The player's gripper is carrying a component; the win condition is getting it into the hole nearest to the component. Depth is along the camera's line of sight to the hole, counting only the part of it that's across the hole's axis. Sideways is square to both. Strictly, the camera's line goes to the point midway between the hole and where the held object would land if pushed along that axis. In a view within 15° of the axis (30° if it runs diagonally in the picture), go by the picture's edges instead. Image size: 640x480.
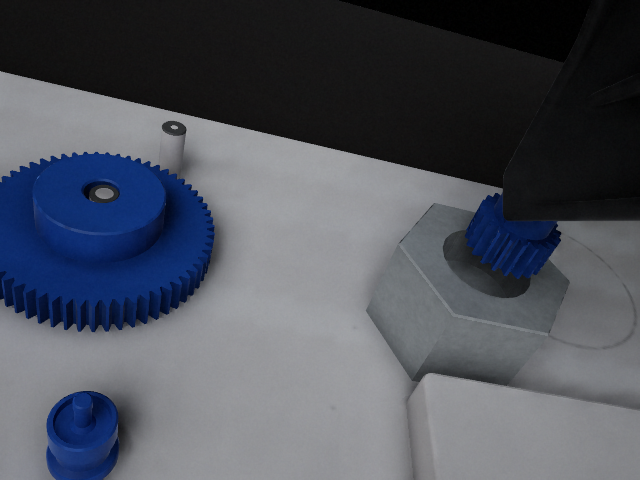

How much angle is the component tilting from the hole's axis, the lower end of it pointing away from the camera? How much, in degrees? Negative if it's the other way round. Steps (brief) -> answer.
Lower end at (503, 248)
10 mm back along its center line: (520, 221)
If it were straight, that would be at (520, 222)
The difference has a component of 0.2 px further from the camera
At about 2.01 px/mm, that's 0.2 / 2.01 = 0.1 mm
Its back end leans asin(0.1 / 10) = 1° that way, so its lower end points nearer to the camera
So: -1
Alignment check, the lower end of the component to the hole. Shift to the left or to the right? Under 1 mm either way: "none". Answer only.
left
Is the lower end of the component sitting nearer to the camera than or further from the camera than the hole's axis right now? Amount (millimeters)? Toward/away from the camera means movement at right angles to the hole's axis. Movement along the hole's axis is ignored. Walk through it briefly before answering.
Lower end at (503, 248), hole at (486, 262)
Gap along the axis ≈ 4.4 mm
Pushed straight in, it lands at (495, 260)
Its miss has a component of 6.7 px further from the camera
Scale that way ≈ 2.12 px/mm
Offset = 6.7 / 2.12 = 3.2 mm
So: further, 3.2 mm
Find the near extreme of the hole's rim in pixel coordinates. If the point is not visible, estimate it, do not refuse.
(470, 286)
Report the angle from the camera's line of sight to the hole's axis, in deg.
54°
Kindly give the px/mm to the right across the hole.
3.8
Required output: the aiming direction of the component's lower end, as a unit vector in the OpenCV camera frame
[-0.25, 0.72, 0.64]
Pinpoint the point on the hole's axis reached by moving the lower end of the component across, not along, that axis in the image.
(493, 251)
